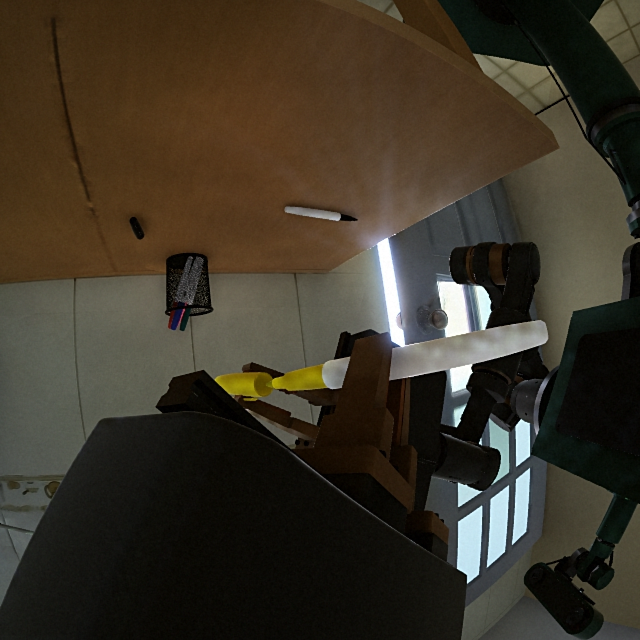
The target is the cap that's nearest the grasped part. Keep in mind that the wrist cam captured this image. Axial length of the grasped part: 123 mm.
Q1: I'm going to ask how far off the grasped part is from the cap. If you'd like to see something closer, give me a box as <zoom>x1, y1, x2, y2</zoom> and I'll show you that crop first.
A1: <zoom>210, 310, 330, 430</zoom>
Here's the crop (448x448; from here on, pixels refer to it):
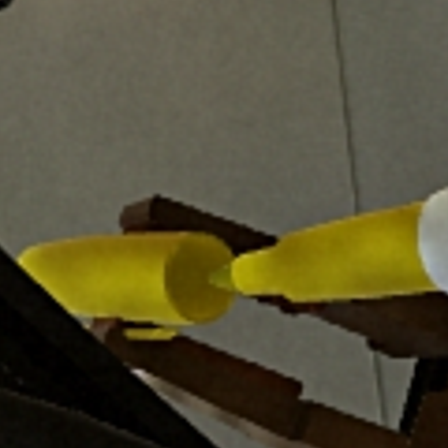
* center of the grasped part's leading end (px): (210, 279)
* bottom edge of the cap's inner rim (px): (201, 318)
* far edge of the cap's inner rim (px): (234, 278)
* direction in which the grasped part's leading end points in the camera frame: [-0.83, 0.23, 0.52]
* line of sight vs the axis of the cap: 34°
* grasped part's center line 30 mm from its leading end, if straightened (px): (364, 280)
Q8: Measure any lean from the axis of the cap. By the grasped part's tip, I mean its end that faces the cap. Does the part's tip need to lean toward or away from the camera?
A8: It needs to lean away from the camera.
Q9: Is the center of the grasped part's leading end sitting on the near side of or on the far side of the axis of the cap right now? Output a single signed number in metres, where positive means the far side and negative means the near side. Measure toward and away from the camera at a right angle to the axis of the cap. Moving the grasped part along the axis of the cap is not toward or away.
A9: -0.009
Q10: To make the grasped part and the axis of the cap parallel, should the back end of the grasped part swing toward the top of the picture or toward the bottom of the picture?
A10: down
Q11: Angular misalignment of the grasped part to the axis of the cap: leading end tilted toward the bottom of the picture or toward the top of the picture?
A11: down
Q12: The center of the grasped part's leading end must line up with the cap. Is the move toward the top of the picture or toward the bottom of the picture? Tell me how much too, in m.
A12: 0.000 m
